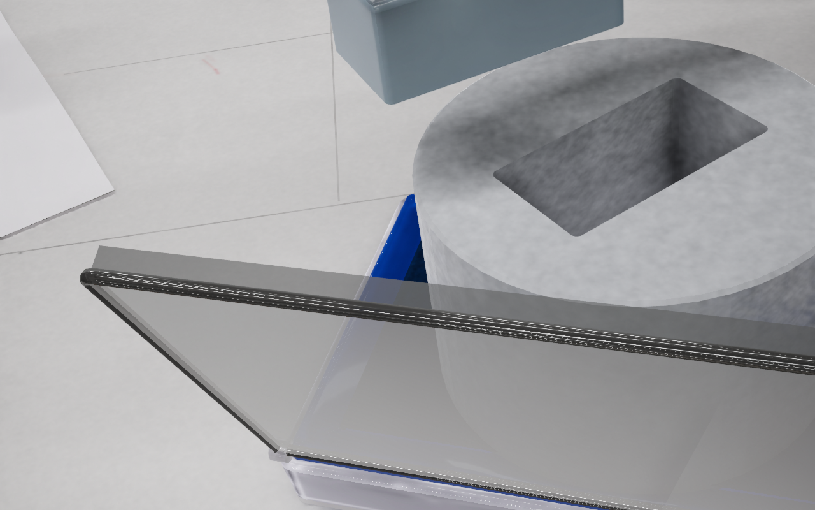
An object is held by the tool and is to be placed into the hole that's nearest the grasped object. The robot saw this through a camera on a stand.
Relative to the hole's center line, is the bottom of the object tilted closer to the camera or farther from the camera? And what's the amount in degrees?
3° closer

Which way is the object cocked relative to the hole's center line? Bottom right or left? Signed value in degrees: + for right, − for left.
0

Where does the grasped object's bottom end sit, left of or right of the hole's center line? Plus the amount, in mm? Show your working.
Bottom at (478, 37), hole at (630, 151)
Gap along the axis ≈ 24.8 mm
Pushed straight in, it lands at (489, 153)
Its miss has a component of 140.6 px left
Scale that way ≈ 5.46 px/mm
Offset = 140.6 / 5.46 = 25.8 mm
So: 25.8 mm left

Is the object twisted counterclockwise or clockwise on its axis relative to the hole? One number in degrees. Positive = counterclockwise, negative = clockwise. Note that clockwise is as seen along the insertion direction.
-8

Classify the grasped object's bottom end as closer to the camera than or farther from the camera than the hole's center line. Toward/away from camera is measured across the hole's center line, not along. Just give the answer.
farther

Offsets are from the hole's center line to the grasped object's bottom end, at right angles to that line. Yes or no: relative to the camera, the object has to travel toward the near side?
Yes

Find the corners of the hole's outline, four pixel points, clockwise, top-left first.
(489, 173), (677, 76), (771, 128), (576, 238)

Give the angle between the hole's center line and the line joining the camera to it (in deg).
53
